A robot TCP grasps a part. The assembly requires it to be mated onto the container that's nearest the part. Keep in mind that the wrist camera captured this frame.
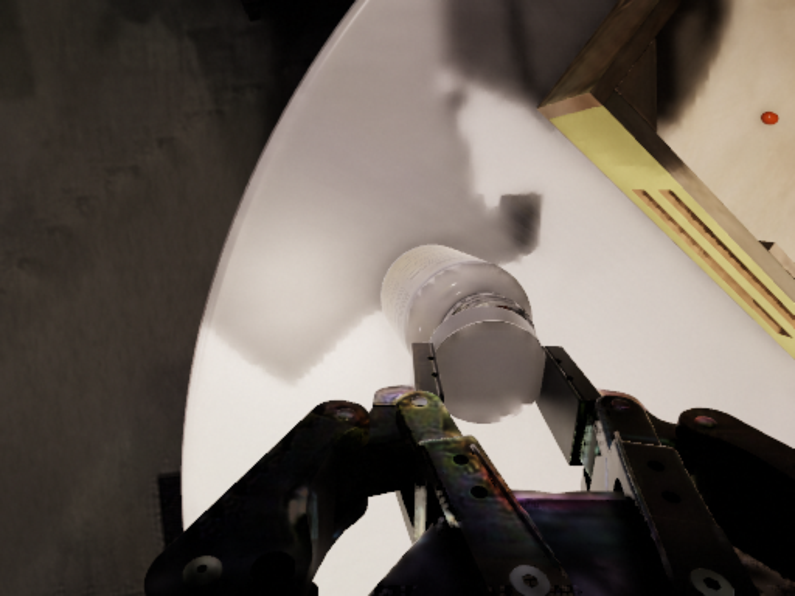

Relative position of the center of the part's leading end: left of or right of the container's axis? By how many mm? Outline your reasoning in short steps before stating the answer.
Leading end at (482, 358), container at (493, 347)
Gap along the axis ≈ 10.3 mm
Pushed straight on, it lands at (472, 348)
Its miss has a component of 21.3 px left
Scale that way ≈ 2.57 px/mm
Offset = 21.3 / 2.57 = 8.3 mm
Answer: 8.3 mm left

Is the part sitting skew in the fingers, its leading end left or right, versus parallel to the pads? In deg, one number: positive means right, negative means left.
0

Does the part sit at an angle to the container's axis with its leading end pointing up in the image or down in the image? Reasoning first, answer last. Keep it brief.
Leading end at (482, 358)
10 mm back along its center line: (487, 373)
If it were straight, that would be at (493, 368)
The difference has a component of 4.9 px down in the image
At about 2.86 px/mm, that's 4.9 / 2.86 = 1.7 mm
Its tail end leans asin(1.7 / 10) = 10° that way, so its leading end points up in the image
Answer: up

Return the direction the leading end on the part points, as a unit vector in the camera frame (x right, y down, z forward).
[-0.01, -0.39, 0.92]
